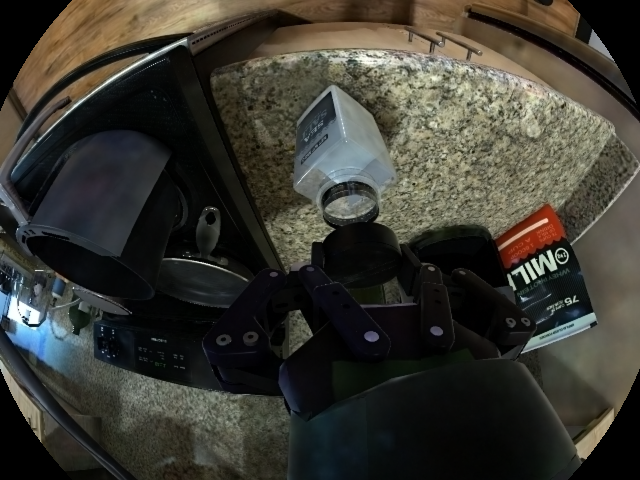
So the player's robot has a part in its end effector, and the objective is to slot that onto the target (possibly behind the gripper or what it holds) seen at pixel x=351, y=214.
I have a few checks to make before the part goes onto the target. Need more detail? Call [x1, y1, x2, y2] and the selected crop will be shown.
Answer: [290, 150, 440, 300]
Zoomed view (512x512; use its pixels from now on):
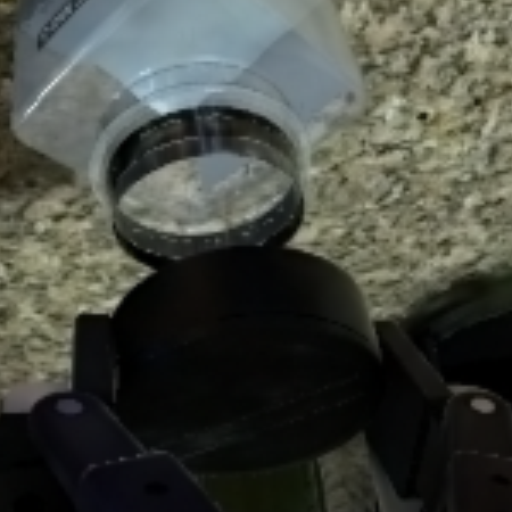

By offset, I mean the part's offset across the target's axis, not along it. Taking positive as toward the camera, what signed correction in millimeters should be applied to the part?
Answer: -6.1 mm

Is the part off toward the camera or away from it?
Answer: toward

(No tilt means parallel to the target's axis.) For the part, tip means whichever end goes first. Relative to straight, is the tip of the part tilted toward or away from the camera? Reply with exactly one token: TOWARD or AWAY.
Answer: AWAY

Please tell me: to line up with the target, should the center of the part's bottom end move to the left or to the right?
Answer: Left

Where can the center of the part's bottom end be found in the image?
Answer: x=238, y=334

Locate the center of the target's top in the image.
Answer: x=209, y=220

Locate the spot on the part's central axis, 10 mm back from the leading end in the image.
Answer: x=244, y=374

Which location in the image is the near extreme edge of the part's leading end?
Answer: x=226, y=244

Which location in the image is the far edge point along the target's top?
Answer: x=218, y=277

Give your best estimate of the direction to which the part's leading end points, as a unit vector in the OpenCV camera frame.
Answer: [-0.01, -0.78, 0.63]

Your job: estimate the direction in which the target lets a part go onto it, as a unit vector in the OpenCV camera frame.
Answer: [-0.04, -0.84, 0.54]

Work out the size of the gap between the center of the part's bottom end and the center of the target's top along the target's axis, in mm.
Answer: 35.2

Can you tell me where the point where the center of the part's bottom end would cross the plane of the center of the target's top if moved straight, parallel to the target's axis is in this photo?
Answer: x=218, y=202

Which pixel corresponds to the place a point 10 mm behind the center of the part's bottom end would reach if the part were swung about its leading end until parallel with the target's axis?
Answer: x=244, y=377
